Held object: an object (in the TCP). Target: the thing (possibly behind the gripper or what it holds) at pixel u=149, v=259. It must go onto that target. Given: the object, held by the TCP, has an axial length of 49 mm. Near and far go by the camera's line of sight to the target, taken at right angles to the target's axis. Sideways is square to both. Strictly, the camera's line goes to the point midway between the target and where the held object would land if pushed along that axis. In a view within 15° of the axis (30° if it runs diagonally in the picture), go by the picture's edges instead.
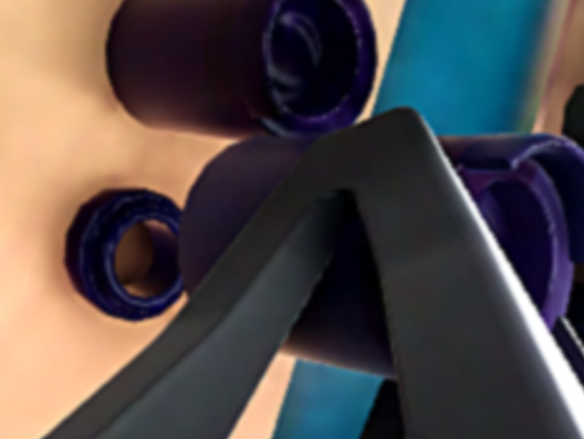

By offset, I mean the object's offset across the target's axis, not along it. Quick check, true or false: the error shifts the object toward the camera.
True
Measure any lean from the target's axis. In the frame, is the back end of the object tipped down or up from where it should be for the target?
up
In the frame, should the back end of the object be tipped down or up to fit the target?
down
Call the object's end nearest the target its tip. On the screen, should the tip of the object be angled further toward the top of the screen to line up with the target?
Yes
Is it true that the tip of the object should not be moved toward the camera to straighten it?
Yes
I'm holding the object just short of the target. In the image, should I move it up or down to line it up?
down
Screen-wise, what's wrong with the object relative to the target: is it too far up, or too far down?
It's too far up on the screen.
